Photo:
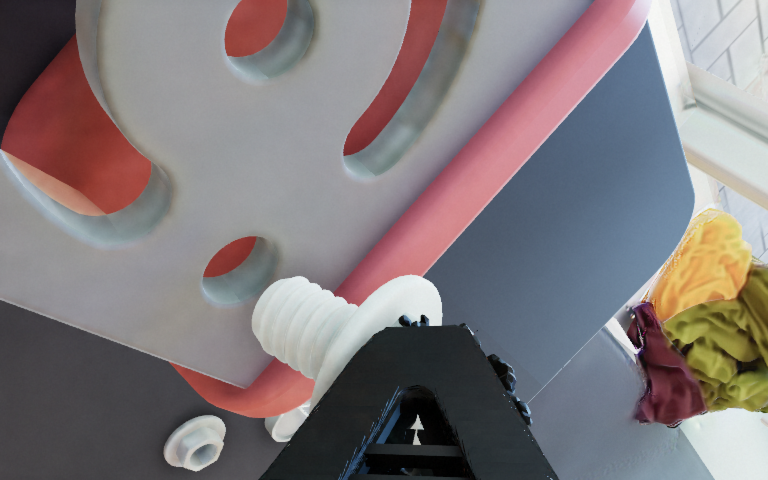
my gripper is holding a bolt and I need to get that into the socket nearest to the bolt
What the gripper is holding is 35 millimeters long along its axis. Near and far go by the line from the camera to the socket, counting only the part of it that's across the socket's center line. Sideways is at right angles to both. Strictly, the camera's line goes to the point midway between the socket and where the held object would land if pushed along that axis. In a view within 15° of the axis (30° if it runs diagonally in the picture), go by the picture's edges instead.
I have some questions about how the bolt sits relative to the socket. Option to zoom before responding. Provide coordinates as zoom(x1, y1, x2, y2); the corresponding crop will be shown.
zoom(150, 180, 370, 400)
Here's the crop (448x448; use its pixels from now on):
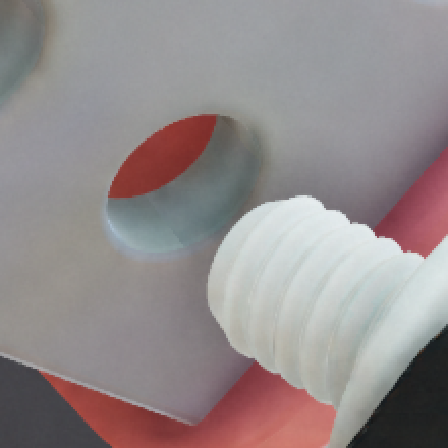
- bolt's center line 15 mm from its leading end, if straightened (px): [344, 367]
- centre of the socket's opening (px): [186, 187]

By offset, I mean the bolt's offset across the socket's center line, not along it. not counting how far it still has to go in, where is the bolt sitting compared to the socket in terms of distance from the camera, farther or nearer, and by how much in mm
farther, 3.5 mm

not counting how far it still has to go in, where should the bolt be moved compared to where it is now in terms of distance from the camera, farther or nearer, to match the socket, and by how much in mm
nearer, 3.5 mm
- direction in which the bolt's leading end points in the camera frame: [-0.79, -0.38, 0.48]
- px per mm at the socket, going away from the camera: 7.4

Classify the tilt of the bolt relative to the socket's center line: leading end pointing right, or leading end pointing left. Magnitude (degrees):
left, 17 deg

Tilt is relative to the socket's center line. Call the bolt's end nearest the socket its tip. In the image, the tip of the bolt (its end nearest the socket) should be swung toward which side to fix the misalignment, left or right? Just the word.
right
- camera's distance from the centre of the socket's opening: 15.4 cm
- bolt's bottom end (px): [257, 262]
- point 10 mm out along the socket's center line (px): [238, 251]
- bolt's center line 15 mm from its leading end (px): [384, 335]
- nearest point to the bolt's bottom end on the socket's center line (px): [236, 248]
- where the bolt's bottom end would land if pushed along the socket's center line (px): [208, 202]

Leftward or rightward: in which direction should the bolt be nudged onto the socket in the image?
Leftward
